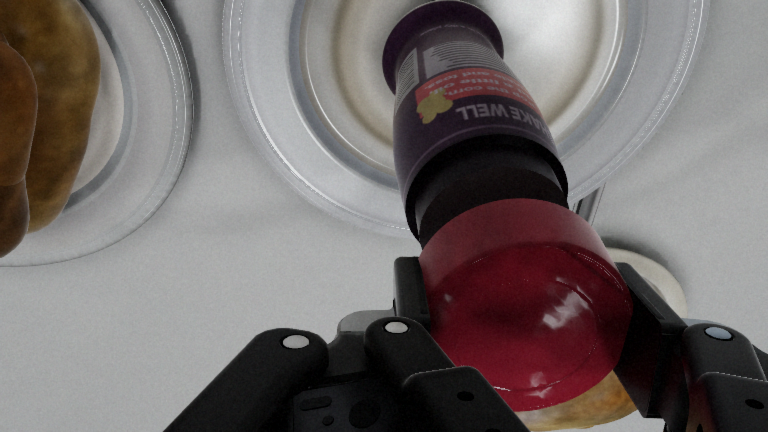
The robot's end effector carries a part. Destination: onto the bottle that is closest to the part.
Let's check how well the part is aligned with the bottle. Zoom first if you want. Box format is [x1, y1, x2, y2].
[380, 90, 710, 420]
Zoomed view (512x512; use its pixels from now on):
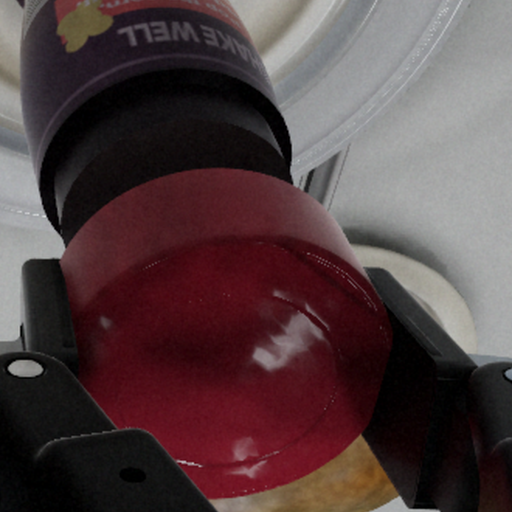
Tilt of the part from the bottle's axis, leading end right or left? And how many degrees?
0 deg
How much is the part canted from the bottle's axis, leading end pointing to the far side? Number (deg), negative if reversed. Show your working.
Leading end at [201, 300]
20 mm back along its center line: [225, 380]
If it were straight, that would be at [230, 395]
The difference has a component of 14.7 px to the near side
At about 4.28 px/mm, that's 14.7 / 4.28 = 3.4 mm
Its back end leans asin(3.4 / 20) = 10° that way, so its leading end points to the far side
Answer: 10
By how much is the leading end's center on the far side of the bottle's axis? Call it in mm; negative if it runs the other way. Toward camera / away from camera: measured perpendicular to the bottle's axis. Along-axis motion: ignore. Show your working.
Leading end at [201, 300], bottle at [177, 215]
Gap along the axis ≈ 20.9 mm
Pushed straight on, it lands at [175, 217]
Its miss has a component of 0.6 px to the far side
Scale that way ≈ 4.12 px/mm
Offset = 0.6 / 4.12 = 0.1 mm
Answer: 0.1
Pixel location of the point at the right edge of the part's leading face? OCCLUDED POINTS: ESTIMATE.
[352, 257]
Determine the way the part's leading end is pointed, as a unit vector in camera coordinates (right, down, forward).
[-0.01, -0.50, 0.87]
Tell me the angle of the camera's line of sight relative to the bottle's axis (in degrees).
42 deg
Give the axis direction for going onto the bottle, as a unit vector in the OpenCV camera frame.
[-0.07, -0.63, 0.77]
